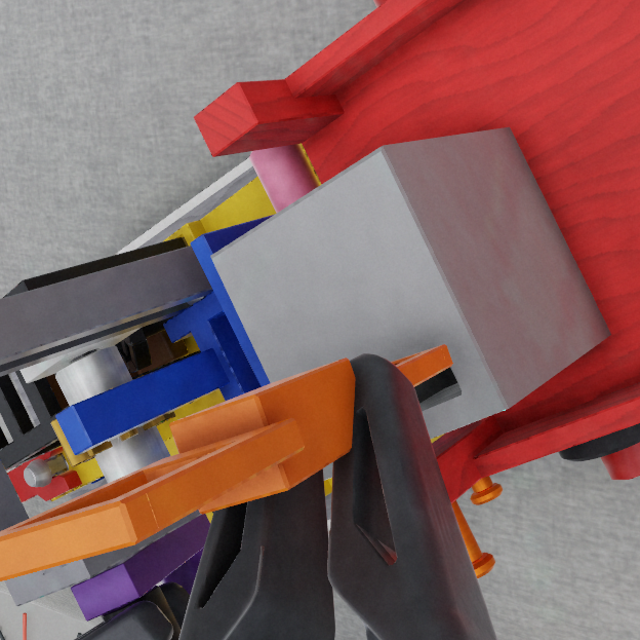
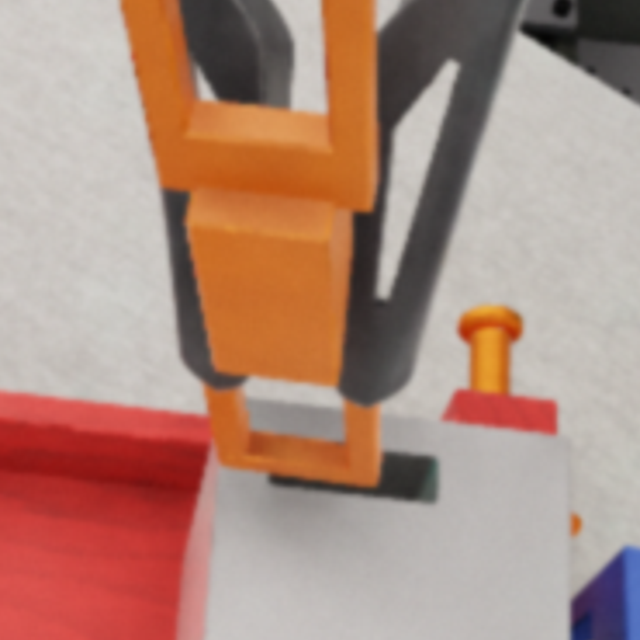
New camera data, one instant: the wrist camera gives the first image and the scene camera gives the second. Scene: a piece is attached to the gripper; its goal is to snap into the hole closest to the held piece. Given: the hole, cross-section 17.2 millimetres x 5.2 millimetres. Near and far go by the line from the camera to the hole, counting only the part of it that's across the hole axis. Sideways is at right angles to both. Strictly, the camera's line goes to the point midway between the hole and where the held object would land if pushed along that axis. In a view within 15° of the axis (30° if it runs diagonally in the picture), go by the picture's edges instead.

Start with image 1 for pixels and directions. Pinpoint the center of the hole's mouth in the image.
(407, 397)

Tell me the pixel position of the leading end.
(399, 370)

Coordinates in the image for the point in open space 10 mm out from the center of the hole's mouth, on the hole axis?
(372, 417)

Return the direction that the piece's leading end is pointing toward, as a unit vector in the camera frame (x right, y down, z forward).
[0.41, -0.15, 0.90]

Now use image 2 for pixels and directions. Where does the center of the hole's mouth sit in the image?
(354, 470)

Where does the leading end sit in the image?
(300, 463)

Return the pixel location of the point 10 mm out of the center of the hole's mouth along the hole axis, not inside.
(373, 426)

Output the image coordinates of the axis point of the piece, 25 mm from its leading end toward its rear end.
(285, 334)

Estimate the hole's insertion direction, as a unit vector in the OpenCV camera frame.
[-0.14, 0.36, 0.92]

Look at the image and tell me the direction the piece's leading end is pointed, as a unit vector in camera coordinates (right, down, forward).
[0.06, 0.36, 0.93]

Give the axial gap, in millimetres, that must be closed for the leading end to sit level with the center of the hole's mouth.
9.2 mm

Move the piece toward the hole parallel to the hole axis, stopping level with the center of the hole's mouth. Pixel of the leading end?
(286, 502)

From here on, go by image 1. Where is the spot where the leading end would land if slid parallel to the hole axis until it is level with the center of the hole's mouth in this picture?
(430, 354)

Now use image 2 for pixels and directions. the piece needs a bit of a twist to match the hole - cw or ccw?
ccw

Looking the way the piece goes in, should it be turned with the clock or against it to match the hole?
Against it

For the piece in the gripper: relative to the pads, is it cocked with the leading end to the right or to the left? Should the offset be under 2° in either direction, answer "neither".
neither

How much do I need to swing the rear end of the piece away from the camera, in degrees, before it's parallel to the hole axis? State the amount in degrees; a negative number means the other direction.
+4

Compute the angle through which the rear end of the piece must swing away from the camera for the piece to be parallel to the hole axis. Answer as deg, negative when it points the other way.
+4

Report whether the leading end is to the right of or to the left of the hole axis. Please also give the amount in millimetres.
5.1 mm left

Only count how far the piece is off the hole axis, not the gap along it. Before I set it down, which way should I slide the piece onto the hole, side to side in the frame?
Right

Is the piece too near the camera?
Yes

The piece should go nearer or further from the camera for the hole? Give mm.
Further, 6.0 mm.

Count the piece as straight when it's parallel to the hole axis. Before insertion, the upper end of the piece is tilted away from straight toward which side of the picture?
Left

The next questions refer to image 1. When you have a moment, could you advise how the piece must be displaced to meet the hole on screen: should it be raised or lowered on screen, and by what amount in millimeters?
Lowered, 3.8 mm

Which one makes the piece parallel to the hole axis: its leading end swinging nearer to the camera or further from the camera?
Nearer
